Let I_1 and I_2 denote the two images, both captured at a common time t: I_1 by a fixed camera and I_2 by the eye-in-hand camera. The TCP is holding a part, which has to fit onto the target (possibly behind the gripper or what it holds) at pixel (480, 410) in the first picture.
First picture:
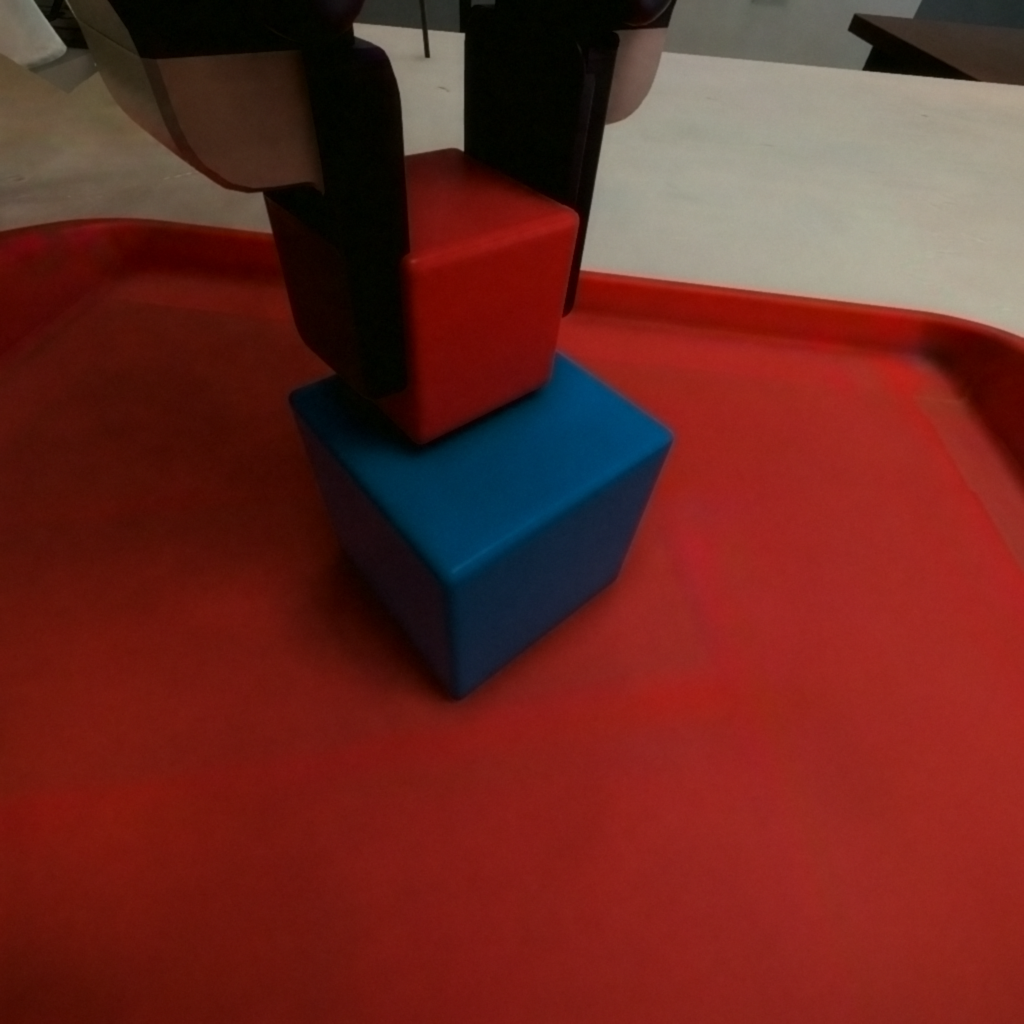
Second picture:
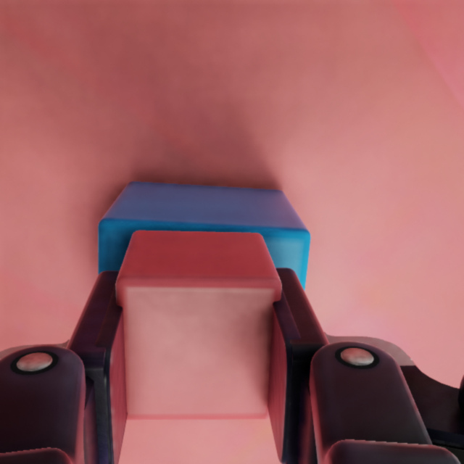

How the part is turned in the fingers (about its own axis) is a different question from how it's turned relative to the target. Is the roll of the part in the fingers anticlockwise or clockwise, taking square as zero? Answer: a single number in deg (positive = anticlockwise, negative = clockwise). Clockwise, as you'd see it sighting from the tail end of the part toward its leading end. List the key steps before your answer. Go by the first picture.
Across its leading end, its midline runs from x=367, y=401 to x=500, y=345
Square in the fingers, that would run from x=368, y=402 to x=499, y=344
So it's rolled about 1° clockwise
So: -1
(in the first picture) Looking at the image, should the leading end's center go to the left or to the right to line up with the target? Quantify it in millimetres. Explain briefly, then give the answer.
Leading end at x=439, y=371, target at x=480, y=410
Gap along the axis ≈ 2.6 mm
Pushed straight on, it lands at x=439, y=383
Its miss has a component of 39.9 px to the left
Scale that way ≈ 5.6 px/mm
Offset = 39.9 / 5.6 = 7.1 mm
So: 7.1 mm right
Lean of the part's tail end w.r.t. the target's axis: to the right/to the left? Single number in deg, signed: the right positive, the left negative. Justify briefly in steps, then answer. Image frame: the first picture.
Leading end at x=439, y=371
20 mm back along its center line: x=437, y=259
If it were straight, that would be at x=432, y=259
The difference has a component of 4.9 px to the right
At about 6.74 px/mm, that's 4.9 / 6.74 = 0.7 mm
Its tail end leans asin(0.7 / 20) = 2° that way, so its leading end points to the left
So: 2
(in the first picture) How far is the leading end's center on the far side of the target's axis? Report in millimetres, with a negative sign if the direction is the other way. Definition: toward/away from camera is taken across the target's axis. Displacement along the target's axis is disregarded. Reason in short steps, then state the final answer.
The first picture: leading end at x=439, y=371, target at x=480, y=410
The second picture: leading end at x=196, y=289, target at x=200, y=325
Let g be the gap along the axis, d the offset away from the first picture's camera, and s the offset to the right in the first picture
s ≈ -7.1 mm
In the first picture it looks 6.7 mm out along the axis: 0.76 g + 0.64 d + 0.03 s = 6.7
In the second picture it looks -8.1 mm out along the axis: 0.44 g - 0.72 d + 0.54 s = -8.1
Solving: g = 2.7 mm, d = 7.6 mm
So: 7.6
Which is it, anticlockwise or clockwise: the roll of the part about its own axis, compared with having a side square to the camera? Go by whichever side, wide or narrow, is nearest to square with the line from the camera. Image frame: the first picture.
anticlockwise
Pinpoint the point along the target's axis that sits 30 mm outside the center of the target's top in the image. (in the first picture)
x=482, y=232
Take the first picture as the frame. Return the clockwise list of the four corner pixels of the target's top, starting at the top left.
x=282, y=389, x=500, y=305, x=680, y=431, x=447, y=582
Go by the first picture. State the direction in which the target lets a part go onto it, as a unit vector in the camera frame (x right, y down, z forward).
[-0.06, 0.63, 0.78]
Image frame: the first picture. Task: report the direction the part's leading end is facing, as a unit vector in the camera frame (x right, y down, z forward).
[-0.09, 0.63, 0.77]
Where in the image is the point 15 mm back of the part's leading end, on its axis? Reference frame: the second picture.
x=197, y=319
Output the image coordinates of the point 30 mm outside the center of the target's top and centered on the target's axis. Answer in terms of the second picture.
x=198, y=396
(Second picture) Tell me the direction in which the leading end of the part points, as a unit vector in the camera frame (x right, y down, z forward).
[-0.07, -0.30, 0.95]
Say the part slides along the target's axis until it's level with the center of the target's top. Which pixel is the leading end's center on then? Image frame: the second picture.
x=196, y=285
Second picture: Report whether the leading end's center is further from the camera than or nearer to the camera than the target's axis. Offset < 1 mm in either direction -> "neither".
nearer
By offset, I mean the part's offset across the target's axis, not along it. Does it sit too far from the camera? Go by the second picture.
No.
